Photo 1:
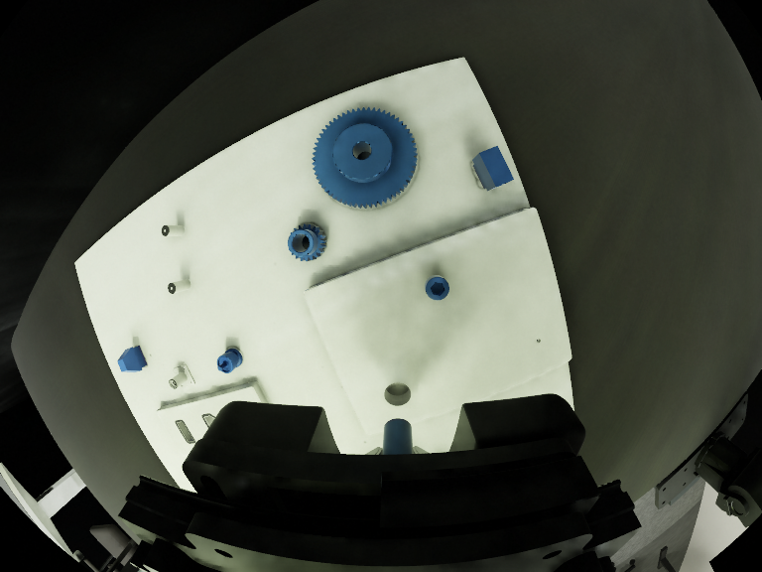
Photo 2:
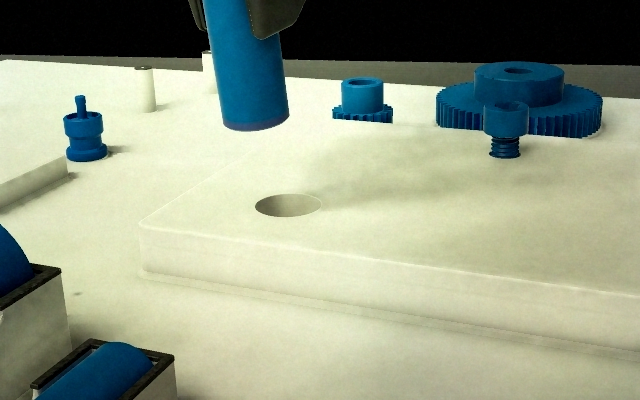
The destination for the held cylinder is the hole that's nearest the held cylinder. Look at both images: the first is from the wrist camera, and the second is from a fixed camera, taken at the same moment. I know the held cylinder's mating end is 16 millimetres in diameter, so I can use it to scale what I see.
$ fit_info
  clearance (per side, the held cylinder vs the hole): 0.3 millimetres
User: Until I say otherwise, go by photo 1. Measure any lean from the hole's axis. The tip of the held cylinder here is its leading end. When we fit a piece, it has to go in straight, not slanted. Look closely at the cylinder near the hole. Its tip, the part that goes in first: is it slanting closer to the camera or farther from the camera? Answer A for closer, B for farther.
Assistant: A
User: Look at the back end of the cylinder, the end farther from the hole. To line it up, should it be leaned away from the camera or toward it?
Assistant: Toward it
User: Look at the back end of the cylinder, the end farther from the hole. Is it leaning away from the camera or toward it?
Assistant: Away
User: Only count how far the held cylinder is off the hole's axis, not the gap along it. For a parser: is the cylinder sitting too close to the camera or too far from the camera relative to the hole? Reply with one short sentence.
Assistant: It is too far from the camera.
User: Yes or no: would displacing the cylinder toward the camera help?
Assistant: Yes
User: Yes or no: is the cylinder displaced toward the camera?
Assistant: No
